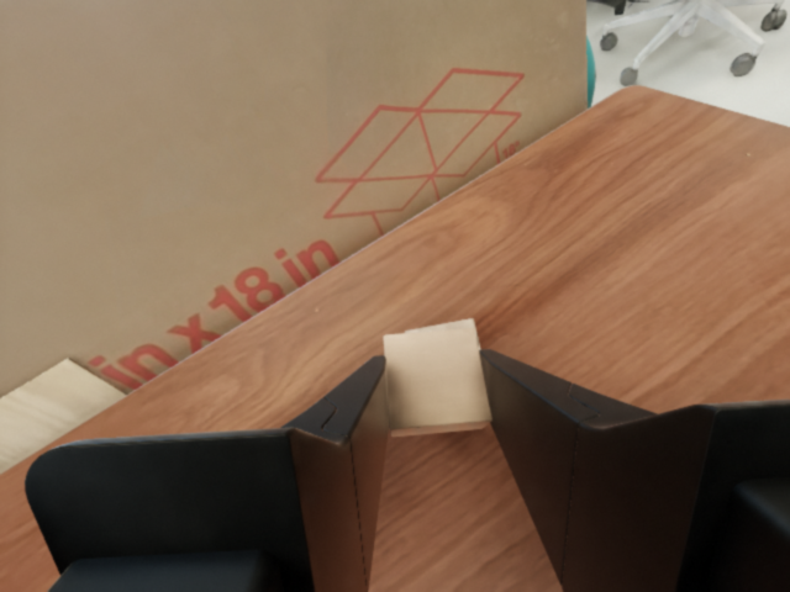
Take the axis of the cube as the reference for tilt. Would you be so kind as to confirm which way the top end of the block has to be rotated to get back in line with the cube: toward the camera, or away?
Away
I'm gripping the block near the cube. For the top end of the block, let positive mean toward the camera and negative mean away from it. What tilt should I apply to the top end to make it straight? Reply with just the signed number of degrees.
-10
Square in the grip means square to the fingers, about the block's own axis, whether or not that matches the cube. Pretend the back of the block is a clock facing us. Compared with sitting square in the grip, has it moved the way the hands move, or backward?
It has moved backward, 2°.
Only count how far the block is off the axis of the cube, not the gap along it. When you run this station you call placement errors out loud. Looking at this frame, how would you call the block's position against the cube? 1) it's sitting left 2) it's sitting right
1
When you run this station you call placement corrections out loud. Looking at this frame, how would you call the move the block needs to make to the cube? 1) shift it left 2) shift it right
2
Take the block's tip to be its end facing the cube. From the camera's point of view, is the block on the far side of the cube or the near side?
The near side
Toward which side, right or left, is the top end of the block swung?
right
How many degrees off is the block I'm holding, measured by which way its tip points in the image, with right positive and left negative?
-11°
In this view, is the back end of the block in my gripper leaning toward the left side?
No
